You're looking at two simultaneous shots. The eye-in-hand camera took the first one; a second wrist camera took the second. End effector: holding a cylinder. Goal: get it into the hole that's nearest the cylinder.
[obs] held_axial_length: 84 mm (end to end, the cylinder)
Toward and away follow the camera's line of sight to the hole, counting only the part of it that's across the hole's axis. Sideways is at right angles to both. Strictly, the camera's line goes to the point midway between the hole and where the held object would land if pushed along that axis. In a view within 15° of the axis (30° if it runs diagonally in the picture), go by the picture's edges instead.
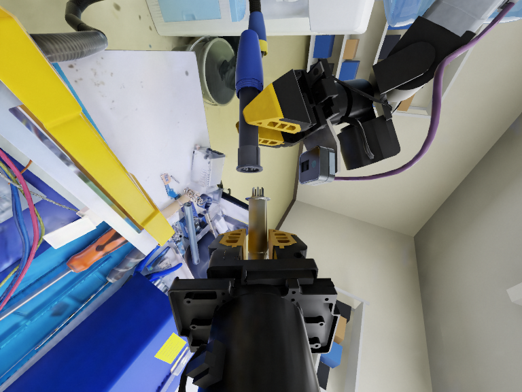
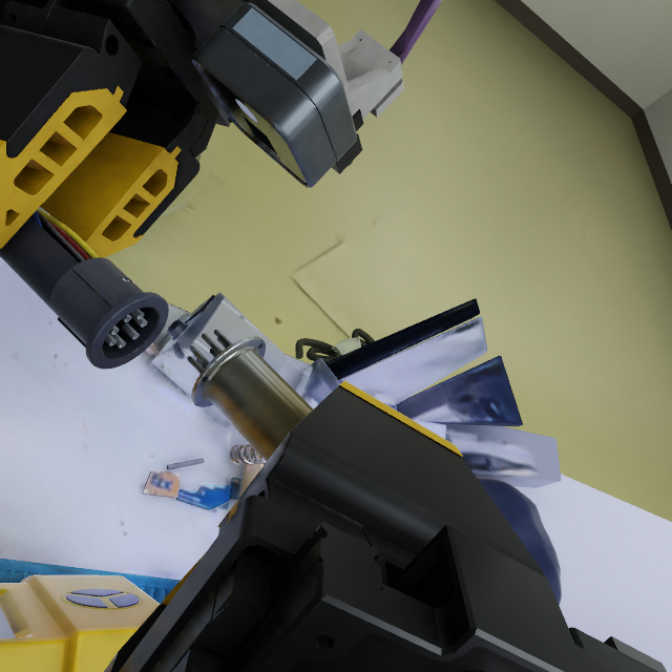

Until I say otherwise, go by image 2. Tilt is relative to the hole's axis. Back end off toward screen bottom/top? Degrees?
Toward screen bottom, 3°

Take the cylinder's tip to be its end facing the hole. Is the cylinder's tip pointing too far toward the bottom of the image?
No

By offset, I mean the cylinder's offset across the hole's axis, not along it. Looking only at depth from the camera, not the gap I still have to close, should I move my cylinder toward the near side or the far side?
Toward the near side.

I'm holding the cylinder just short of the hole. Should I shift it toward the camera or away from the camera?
I should shift it toward the camera.

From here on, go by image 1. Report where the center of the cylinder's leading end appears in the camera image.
(257, 187)

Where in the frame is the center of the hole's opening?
(249, 170)

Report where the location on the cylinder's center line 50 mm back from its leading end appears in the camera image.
(257, 231)

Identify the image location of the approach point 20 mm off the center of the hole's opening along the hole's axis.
(249, 187)

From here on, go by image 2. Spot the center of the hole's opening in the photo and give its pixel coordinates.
(131, 333)

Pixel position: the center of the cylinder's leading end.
(203, 344)

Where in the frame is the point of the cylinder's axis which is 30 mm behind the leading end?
(264, 409)

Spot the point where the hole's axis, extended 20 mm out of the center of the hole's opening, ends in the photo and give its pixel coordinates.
(173, 374)

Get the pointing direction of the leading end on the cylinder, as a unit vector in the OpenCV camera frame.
[-0.69, -0.65, 0.31]

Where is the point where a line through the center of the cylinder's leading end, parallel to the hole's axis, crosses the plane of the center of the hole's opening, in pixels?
(165, 308)

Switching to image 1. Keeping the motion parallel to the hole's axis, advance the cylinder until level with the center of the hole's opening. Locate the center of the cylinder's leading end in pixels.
(257, 172)

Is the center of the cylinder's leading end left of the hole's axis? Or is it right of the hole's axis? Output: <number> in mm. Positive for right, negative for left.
9.5

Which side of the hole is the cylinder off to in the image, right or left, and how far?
Right, 9.5 mm

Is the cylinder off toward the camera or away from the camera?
away from the camera
